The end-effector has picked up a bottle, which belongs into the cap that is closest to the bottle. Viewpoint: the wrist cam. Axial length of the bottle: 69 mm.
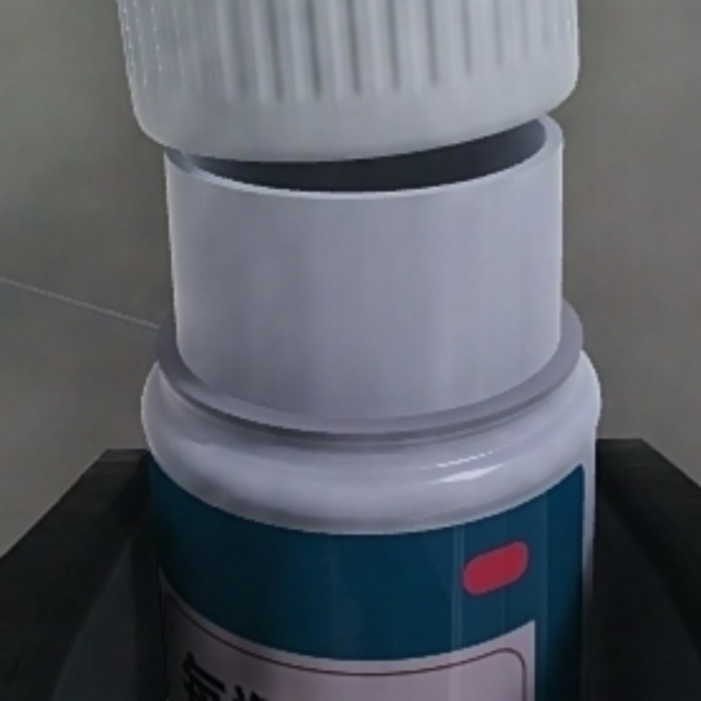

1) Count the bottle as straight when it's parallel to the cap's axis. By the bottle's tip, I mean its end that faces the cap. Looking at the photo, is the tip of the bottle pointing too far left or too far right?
It's pointing too far right.
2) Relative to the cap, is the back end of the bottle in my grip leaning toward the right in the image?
No
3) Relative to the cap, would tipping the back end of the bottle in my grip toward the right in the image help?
Yes
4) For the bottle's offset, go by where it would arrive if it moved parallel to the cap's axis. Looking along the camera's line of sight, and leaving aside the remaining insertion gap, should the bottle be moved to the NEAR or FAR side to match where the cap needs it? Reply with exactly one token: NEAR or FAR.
FAR
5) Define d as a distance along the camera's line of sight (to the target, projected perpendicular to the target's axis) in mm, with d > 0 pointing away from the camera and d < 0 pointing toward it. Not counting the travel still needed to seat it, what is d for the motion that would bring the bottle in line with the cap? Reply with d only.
5.1
